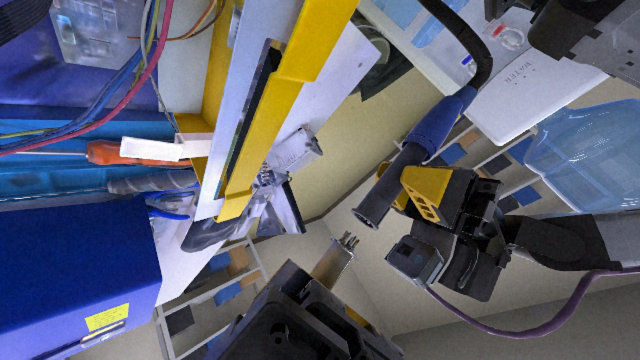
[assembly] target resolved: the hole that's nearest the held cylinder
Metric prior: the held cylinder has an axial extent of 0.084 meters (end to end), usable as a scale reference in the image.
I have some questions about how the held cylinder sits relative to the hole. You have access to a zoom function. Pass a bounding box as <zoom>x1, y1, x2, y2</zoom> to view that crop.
<zoom>300, 190, 400, 290</zoom>
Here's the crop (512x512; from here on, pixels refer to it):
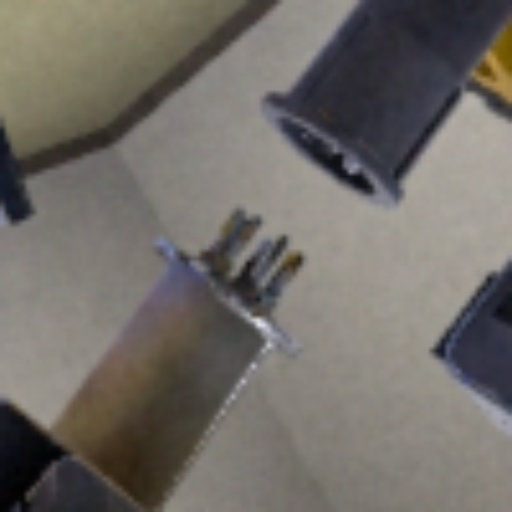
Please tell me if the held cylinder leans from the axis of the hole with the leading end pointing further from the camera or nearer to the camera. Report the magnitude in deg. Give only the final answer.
Further, 3°
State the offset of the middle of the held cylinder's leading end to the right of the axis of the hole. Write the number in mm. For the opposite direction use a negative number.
0.7
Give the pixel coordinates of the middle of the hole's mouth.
(325, 155)
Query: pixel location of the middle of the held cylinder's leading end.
(271, 232)
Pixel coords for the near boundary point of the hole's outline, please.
(332, 146)
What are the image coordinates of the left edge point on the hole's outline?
(277, 119)
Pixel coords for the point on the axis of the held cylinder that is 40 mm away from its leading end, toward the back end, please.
(124, 439)
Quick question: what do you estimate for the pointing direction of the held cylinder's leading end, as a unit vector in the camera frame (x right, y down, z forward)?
[0.62, -0.74, 0.27]
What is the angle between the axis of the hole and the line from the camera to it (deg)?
79°
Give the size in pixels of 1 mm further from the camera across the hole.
1.1
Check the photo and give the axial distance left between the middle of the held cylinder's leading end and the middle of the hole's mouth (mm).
18.2 mm
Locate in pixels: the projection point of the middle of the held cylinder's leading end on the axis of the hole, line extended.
(264, 235)
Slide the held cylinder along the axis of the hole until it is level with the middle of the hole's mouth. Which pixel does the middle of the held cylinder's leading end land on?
(336, 147)
